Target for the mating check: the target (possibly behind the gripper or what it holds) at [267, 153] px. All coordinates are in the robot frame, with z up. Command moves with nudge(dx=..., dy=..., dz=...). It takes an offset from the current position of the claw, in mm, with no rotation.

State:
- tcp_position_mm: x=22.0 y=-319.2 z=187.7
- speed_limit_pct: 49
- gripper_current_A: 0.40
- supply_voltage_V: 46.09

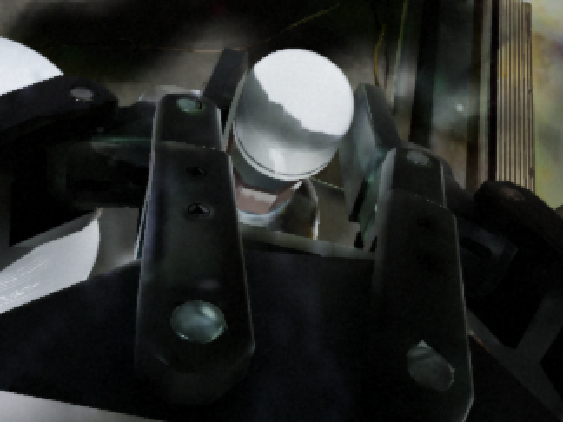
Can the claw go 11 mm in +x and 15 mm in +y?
nudge(dx=11.0, dy=15.0, dz=0.0)

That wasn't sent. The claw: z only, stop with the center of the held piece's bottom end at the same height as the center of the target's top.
nudge(dx=0.0, dy=0.0, dz=-6.5)
